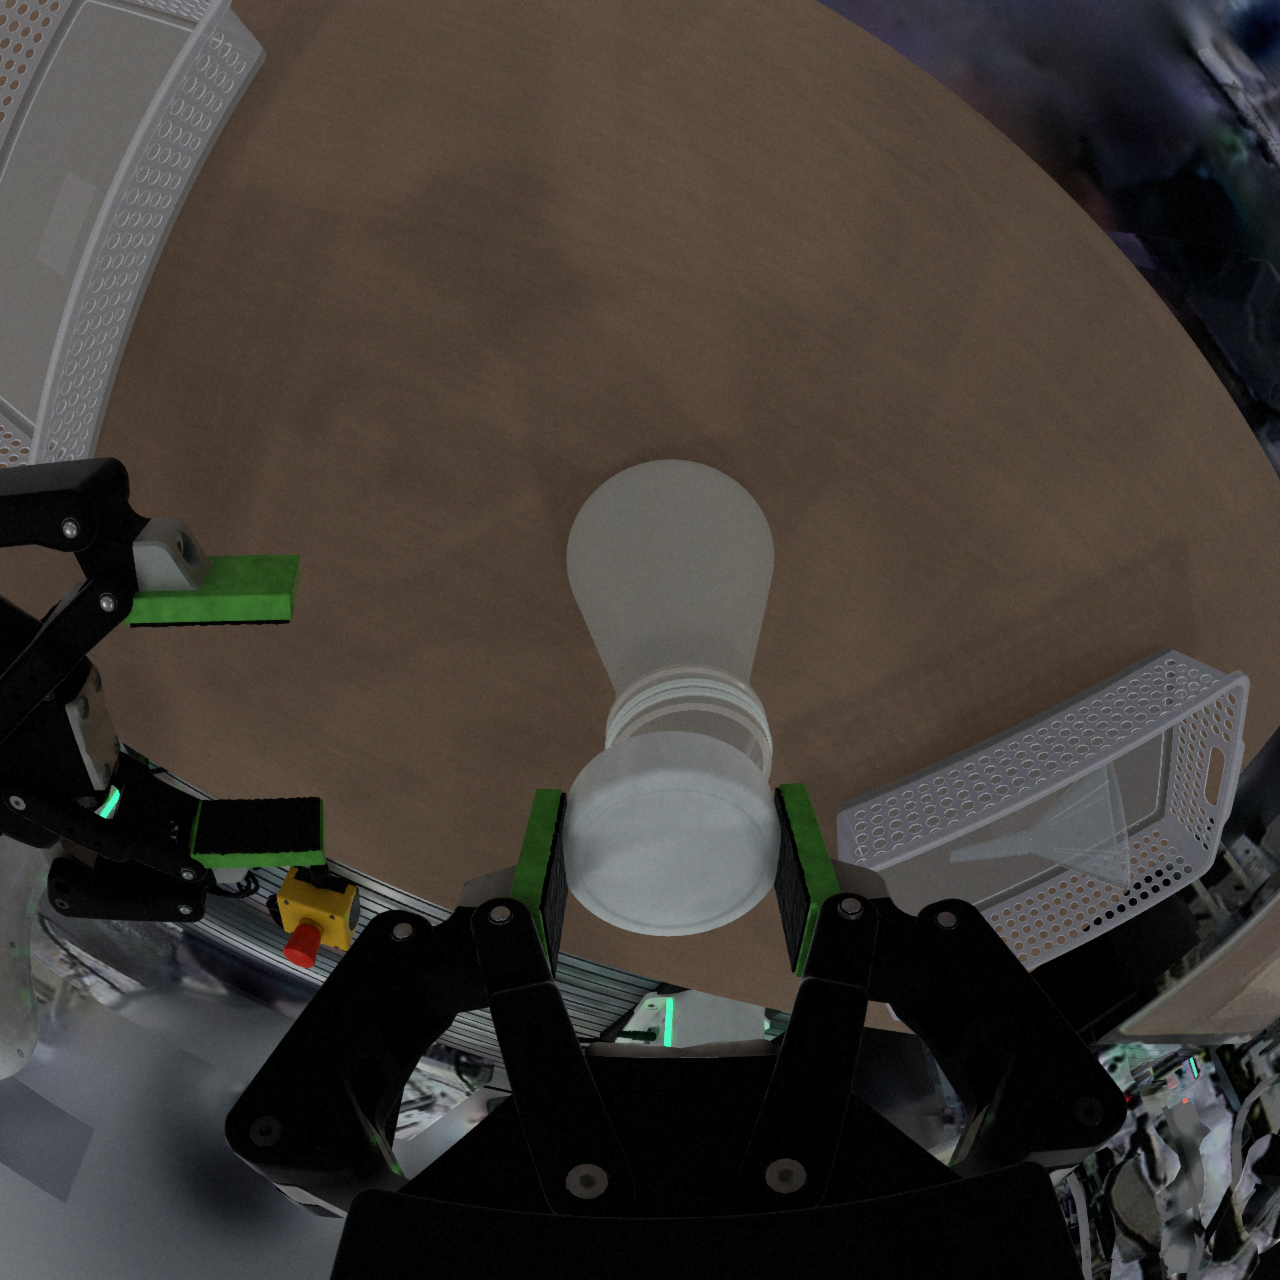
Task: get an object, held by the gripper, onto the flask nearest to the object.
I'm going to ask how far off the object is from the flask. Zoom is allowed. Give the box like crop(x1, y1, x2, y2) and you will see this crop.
crop(450, 590, 840, 980)
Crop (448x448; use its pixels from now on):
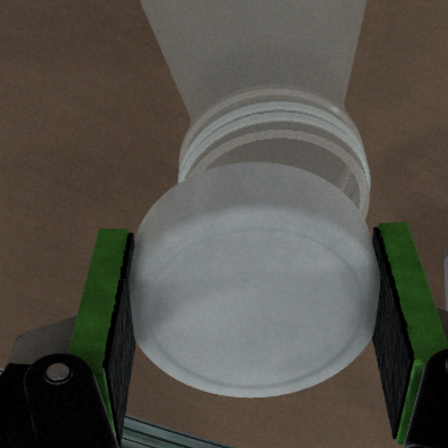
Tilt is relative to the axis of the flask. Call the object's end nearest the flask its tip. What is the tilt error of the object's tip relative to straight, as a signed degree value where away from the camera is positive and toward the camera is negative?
+6°
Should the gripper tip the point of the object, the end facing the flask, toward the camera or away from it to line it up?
Toward the camera
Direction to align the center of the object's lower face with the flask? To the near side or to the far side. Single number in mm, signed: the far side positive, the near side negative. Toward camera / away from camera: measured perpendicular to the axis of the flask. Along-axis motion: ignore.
-3
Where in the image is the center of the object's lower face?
(252, 261)
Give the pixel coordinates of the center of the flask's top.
(277, 208)
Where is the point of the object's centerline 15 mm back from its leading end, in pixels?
(254, 305)
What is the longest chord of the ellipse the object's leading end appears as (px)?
238 px
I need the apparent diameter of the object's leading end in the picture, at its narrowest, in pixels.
185 px
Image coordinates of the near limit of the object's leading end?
(244, 159)
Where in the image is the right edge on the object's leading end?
(371, 252)
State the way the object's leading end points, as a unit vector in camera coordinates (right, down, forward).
[0.01, -0.38, 0.92]
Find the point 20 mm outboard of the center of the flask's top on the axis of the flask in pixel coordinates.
(282, 266)
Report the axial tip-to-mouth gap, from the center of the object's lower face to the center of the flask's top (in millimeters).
14 mm
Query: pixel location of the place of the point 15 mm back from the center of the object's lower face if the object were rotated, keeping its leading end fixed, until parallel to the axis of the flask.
(254, 310)
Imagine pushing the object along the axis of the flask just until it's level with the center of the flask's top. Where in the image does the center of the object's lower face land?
(251, 220)
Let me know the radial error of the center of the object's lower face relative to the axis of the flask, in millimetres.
7 mm
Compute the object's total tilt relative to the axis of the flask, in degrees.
6°
